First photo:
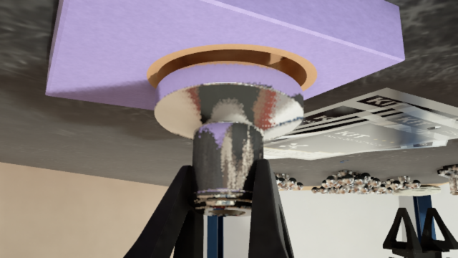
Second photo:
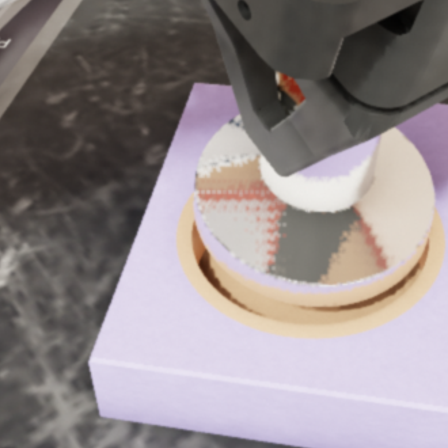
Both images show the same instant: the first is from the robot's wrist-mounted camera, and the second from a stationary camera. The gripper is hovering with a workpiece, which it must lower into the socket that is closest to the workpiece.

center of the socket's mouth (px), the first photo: (231, 81)
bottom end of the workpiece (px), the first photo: (229, 100)
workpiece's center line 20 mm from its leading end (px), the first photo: (228, 149)
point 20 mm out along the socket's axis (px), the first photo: (231, 131)
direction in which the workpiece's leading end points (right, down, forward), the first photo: [0.02, -0.93, 0.38]
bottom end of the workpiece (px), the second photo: (311, 204)
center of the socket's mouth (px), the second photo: (309, 230)
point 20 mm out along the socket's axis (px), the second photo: (310, 169)
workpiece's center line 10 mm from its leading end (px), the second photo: (315, 178)
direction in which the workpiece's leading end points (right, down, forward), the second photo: [-0.03, 0.69, 0.73]
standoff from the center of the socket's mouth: 7.4 mm
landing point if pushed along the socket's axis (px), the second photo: (311, 226)
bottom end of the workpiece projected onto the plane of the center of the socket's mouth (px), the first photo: (229, 82)

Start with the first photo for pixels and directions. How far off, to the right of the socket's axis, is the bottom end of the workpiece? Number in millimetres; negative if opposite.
-1.0

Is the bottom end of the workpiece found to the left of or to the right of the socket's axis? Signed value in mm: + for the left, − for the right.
+1.0

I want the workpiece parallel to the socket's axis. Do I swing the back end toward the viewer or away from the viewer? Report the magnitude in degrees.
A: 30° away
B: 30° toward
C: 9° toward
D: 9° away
D

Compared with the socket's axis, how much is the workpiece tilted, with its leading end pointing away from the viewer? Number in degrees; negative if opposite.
+9

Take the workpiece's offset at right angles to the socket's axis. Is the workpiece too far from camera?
Yes

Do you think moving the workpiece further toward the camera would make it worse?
No

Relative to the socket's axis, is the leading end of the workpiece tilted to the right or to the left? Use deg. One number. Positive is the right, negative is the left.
+1

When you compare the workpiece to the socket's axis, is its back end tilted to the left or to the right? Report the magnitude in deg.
1° left
